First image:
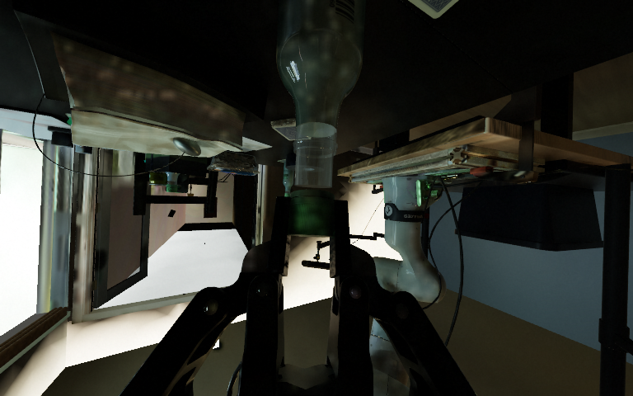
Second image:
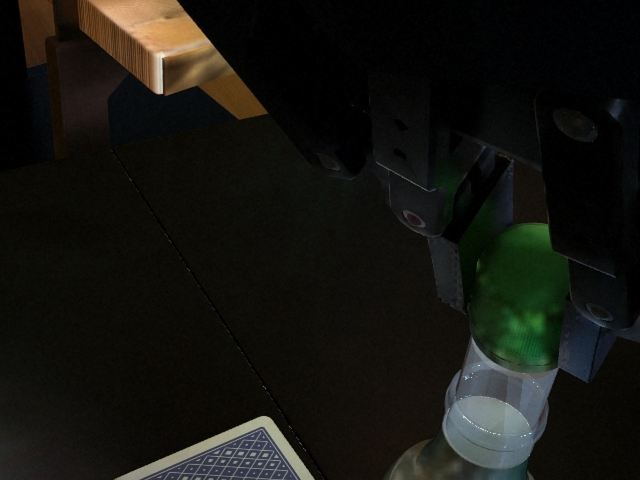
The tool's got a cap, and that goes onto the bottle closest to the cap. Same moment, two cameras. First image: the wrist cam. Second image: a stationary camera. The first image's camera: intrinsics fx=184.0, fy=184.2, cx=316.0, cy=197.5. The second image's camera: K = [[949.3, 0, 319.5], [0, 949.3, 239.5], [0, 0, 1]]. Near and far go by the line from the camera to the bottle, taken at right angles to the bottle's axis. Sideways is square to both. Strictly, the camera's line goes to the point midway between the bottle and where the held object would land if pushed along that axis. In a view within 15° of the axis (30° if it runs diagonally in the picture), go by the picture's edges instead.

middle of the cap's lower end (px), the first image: (312, 195)
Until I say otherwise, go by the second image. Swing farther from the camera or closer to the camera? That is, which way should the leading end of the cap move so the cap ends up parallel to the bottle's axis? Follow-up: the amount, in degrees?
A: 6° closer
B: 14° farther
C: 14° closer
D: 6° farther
C
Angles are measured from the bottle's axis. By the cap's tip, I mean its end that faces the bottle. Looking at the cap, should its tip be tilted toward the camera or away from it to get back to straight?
toward
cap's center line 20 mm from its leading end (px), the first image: (310, 231)
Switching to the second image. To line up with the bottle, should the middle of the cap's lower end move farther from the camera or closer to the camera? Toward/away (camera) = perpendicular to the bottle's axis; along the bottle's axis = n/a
closer
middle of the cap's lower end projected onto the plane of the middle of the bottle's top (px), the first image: (313, 186)
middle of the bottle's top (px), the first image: (313, 186)
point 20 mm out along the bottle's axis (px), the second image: (537, 279)
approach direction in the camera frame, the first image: [0.05, -1.00, 0.01]
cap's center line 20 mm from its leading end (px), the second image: (537, 273)
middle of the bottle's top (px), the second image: (516, 344)
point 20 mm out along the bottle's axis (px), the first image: (311, 222)
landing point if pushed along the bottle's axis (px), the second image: (519, 341)
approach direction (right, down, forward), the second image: [-0.09, 0.76, 0.64]
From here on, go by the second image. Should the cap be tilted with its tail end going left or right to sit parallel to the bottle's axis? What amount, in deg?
right, 3°
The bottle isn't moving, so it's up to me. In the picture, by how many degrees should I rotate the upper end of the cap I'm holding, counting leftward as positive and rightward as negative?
-3°
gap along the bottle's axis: 5.0 mm
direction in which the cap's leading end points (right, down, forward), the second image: [0.04, 0.62, 0.78]
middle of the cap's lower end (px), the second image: (524, 325)
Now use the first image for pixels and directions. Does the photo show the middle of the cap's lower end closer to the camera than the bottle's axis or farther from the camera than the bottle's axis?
farther
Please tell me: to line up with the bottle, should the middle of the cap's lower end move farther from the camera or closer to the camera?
closer
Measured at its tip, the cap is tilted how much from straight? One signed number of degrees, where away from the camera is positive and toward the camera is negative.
+14°
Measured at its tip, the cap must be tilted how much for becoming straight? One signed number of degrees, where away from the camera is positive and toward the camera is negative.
-14°
